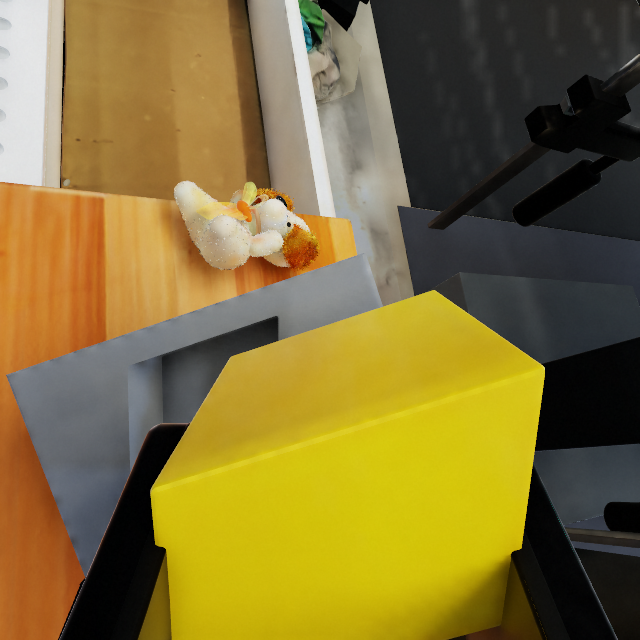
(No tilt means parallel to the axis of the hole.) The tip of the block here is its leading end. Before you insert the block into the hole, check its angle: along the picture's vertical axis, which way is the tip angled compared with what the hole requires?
Up

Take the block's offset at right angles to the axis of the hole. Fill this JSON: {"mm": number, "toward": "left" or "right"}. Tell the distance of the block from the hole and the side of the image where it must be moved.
{"mm": 30.9, "toward": "left"}

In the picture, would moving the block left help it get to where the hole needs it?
Yes

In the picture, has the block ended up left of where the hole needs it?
No

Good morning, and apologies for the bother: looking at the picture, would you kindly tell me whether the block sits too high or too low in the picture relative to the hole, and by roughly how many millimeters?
Too high, by 7.3 mm

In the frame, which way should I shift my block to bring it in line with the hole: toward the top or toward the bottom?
bottom
